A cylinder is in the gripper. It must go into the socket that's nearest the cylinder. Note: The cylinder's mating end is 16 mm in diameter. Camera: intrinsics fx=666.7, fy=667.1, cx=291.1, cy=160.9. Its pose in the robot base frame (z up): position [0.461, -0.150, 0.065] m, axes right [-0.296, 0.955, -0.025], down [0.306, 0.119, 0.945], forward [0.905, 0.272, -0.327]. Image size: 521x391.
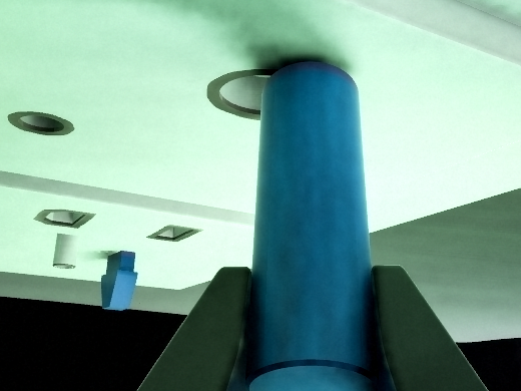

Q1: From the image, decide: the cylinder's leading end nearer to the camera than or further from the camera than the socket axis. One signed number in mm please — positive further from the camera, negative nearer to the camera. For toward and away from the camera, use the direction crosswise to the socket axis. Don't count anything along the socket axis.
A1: -9.4
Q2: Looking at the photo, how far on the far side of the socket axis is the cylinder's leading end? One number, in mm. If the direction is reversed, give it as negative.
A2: -9.4
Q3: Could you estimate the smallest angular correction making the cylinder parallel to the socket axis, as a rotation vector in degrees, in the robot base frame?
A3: [-5, 19, 0]
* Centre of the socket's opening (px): [266, 96]
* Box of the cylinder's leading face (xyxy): [262, 59, 358, 127]
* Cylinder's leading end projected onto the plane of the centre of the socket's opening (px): [310, 74]
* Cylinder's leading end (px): [310, 95]
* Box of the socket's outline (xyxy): [219, 75, 314, 115]
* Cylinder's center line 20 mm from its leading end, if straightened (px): [308, 212]
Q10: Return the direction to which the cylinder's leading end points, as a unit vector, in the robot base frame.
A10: [0.33, 0.09, -0.94]
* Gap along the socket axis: 3.8 mm
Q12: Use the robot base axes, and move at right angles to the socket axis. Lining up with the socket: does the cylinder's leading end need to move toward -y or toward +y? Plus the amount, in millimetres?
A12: -y, 4.6 mm
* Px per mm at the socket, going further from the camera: 2.3
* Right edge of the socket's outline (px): [314, 98]
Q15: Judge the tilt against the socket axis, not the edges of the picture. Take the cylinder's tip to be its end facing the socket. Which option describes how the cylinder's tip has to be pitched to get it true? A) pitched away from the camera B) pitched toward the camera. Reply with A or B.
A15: B
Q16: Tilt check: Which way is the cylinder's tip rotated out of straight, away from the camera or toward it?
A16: The tip is rotated 20.0° away from the camera.
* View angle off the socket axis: 65.4°
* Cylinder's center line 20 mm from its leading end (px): [311, 192]
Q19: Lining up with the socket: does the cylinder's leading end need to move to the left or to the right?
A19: Left
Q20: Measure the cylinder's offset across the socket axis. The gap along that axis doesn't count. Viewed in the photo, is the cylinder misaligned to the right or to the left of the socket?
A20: Right
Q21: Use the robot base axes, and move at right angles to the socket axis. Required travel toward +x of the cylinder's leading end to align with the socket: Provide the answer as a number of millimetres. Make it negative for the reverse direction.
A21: 11.1
